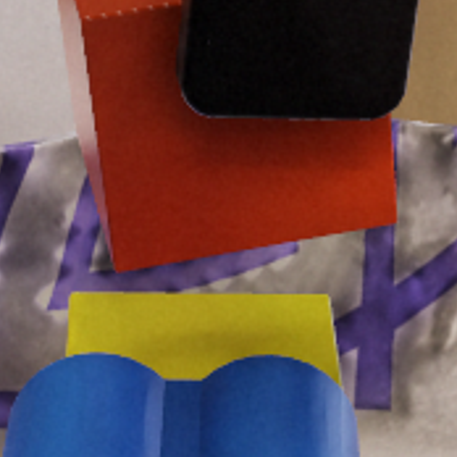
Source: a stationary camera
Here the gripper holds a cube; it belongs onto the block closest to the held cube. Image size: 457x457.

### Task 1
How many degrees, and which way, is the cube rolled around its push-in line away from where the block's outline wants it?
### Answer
8° counterclockwise.
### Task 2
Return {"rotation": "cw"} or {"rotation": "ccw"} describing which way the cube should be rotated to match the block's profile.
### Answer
{"rotation": "cw"}
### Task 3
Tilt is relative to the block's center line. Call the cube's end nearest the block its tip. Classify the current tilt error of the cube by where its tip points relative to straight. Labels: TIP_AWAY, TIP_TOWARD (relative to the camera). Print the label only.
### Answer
TIP_AWAY
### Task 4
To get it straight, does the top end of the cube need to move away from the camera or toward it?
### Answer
Away
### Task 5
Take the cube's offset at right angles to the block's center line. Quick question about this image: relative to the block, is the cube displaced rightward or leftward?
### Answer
It's displaced rightward.
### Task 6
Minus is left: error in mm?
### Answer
2.7 mm
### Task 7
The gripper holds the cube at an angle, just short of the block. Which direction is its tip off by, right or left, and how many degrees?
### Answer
Right, 6 degrees
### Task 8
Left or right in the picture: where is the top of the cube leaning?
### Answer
Left
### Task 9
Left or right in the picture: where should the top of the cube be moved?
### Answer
Right
